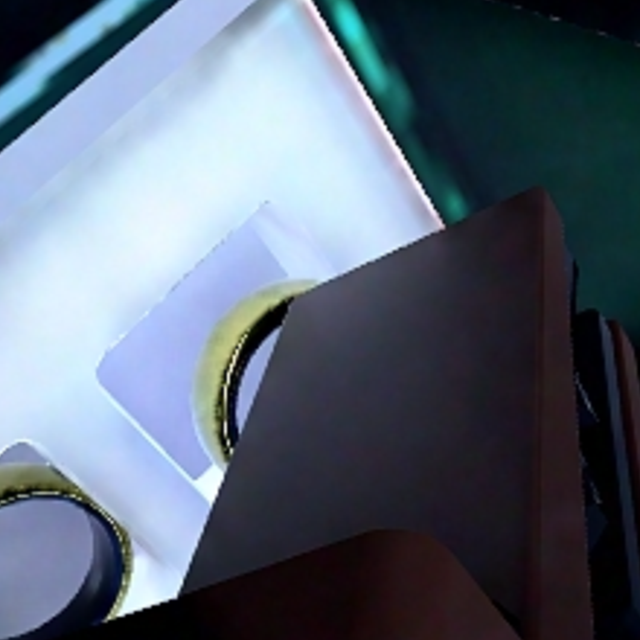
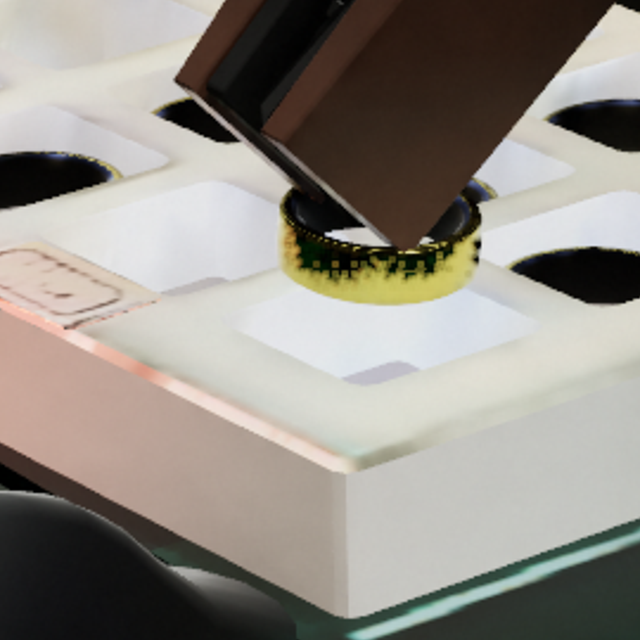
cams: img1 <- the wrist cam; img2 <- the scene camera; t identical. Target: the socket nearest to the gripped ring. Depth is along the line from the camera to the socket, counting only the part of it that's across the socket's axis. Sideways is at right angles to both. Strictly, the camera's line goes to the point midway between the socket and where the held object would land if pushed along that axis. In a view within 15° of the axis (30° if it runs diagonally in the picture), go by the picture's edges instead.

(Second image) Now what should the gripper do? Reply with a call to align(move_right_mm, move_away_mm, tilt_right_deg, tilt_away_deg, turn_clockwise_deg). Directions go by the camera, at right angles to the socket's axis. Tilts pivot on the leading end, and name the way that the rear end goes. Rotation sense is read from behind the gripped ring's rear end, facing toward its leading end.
align(0.3, -0.1, -4, 3, 0)
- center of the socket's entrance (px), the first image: (257, 367)
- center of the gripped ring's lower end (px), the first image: (293, 385)
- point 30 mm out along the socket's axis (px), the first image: (423, 454)
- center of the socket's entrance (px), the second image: (381, 322)
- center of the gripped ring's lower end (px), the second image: (377, 265)
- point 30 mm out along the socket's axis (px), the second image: (377, 78)
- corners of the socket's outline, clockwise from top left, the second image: (215, 318), (398, 260), (547, 327), (363, 387)
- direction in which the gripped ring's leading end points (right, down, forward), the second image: [-0.05, 0.91, 0.42]
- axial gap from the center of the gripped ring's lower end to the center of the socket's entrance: 0.0071 m
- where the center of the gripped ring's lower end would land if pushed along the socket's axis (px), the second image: (378, 322)
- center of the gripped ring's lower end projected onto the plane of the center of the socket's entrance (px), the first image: (260, 368)

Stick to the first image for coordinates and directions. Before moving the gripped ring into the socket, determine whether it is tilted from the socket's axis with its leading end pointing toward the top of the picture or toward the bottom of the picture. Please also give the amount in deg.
0 degrees
